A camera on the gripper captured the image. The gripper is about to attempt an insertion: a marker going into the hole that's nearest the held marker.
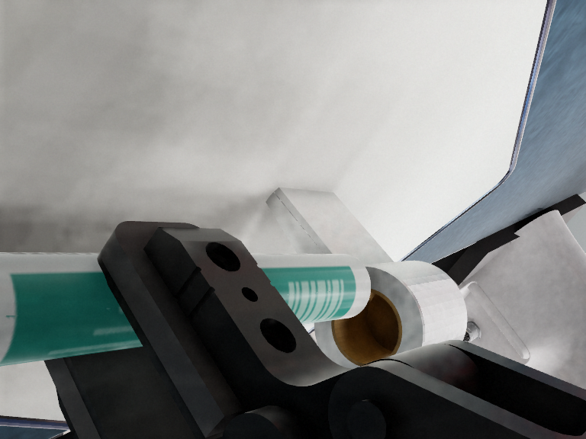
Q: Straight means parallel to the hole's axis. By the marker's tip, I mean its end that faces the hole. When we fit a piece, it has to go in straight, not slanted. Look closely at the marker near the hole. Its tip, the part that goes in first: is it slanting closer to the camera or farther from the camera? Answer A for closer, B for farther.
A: A
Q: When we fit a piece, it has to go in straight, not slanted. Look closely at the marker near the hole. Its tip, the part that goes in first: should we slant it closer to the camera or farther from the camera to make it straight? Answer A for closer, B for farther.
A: B
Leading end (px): (344, 285)
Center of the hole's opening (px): (365, 327)
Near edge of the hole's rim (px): (397, 321)
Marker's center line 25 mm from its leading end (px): (285, 289)
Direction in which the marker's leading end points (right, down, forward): [0.62, 0.05, 0.79]
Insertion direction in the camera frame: [0.57, 0.01, 0.82]
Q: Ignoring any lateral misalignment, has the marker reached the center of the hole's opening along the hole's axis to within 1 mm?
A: No
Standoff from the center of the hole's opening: 8.0 mm
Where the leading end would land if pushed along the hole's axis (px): (358, 283)
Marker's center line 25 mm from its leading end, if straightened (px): (290, 293)
